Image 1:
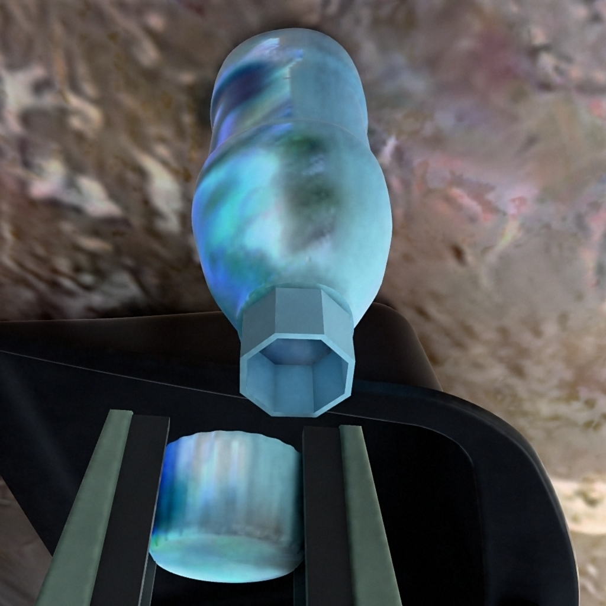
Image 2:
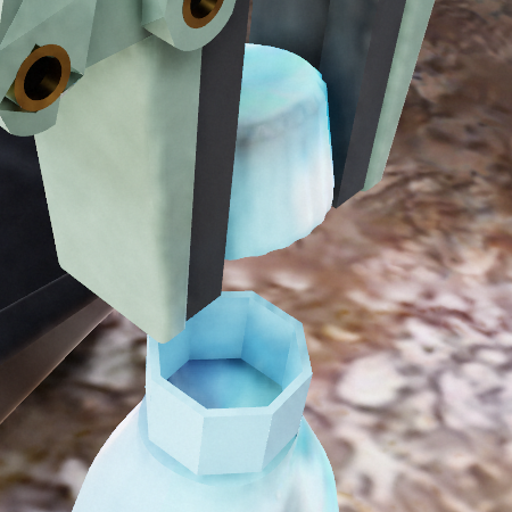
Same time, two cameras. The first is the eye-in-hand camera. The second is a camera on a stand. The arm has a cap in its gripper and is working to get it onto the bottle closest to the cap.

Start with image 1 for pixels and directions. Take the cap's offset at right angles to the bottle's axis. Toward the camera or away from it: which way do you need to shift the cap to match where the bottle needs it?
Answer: Toward
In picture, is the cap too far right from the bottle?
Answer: No
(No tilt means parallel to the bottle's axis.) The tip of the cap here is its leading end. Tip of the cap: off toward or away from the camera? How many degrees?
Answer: Toward, 14.8°
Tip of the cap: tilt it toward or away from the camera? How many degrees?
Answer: Away, 14.8°
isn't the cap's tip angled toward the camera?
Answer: yes
